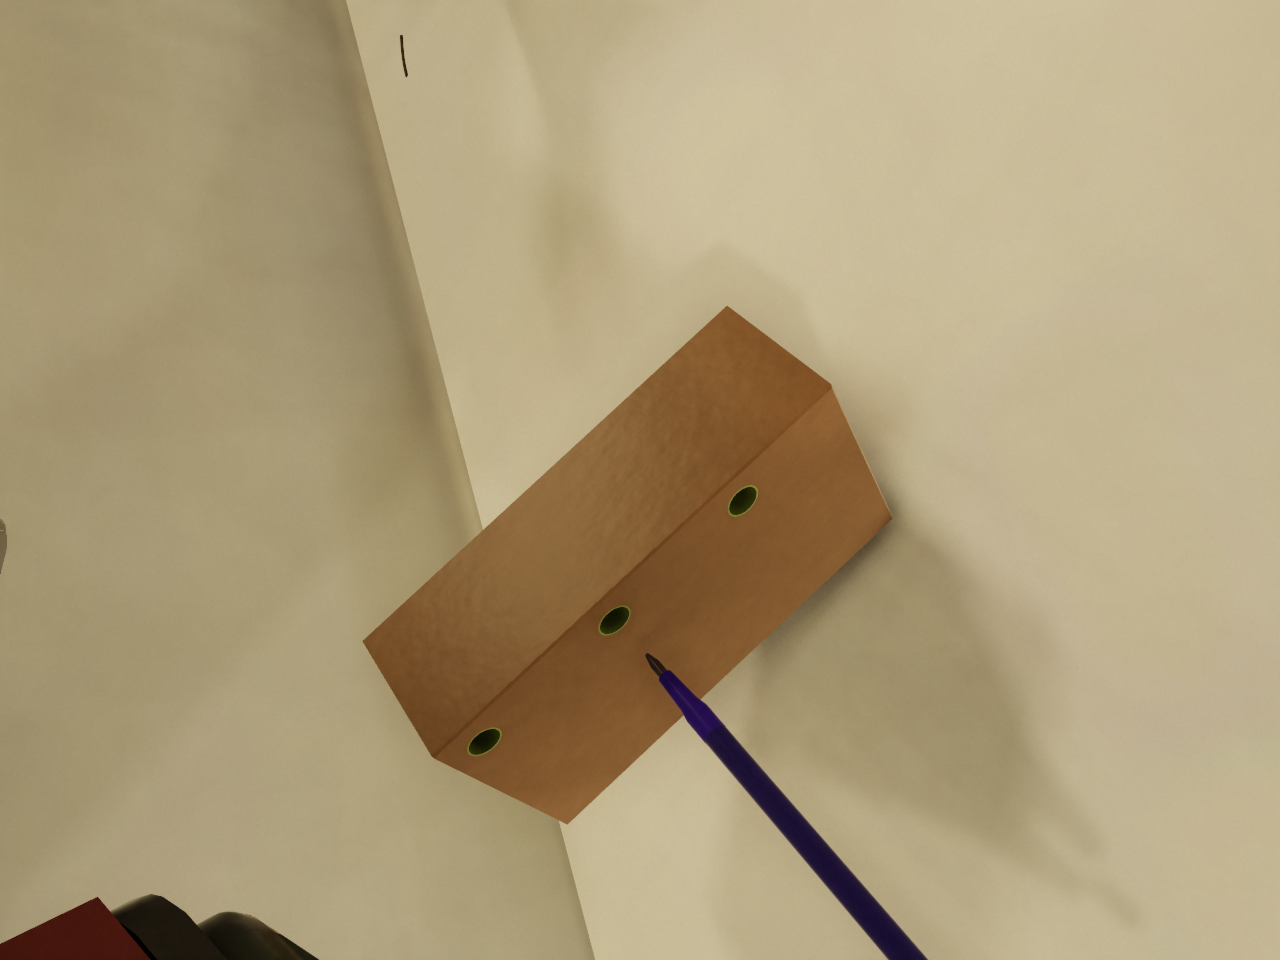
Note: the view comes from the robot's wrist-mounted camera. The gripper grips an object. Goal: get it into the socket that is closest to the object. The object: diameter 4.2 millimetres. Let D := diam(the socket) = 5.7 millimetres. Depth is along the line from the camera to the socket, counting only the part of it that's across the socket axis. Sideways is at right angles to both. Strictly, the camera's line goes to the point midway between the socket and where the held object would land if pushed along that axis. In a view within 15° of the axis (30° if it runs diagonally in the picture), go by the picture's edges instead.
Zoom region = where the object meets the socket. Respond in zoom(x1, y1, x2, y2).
zoom(550, 540, 780, 770)
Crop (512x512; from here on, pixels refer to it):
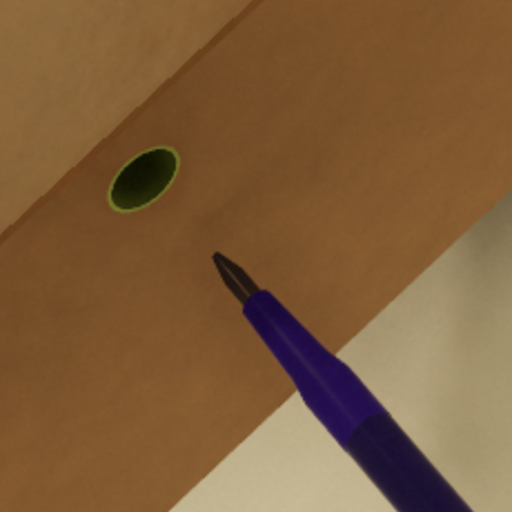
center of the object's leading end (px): [215, 255]
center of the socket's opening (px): [144, 179]
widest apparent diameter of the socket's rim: 78 px
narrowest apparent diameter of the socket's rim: 43 px
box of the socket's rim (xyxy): [111, 149, 176, 209]
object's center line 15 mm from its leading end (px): [331, 390]
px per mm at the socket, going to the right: 13.6
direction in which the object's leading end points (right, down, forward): [-0.55, -0.55, 0.63]
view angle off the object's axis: 58 degrees
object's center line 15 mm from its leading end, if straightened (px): [331, 392]
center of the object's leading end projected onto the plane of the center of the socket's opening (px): [191, 226]
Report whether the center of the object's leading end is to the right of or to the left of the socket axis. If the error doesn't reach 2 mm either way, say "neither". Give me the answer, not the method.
neither
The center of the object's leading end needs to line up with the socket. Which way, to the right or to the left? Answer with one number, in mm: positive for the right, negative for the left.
-0.4
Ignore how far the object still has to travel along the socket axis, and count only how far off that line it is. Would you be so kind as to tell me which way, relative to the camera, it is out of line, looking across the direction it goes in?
Away from the camera
